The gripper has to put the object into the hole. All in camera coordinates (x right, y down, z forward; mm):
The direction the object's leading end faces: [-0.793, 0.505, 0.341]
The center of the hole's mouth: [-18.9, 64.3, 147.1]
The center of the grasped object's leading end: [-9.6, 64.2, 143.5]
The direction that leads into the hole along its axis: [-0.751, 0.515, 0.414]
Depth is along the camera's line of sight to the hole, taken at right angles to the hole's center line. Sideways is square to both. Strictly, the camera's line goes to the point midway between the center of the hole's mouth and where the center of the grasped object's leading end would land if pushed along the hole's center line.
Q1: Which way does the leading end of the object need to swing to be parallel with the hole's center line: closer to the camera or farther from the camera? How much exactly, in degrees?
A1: farther, 5 deg
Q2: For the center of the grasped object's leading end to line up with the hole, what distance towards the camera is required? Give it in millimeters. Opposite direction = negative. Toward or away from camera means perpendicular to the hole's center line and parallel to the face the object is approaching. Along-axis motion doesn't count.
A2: +1.9
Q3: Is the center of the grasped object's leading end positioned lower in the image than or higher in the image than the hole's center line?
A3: lower
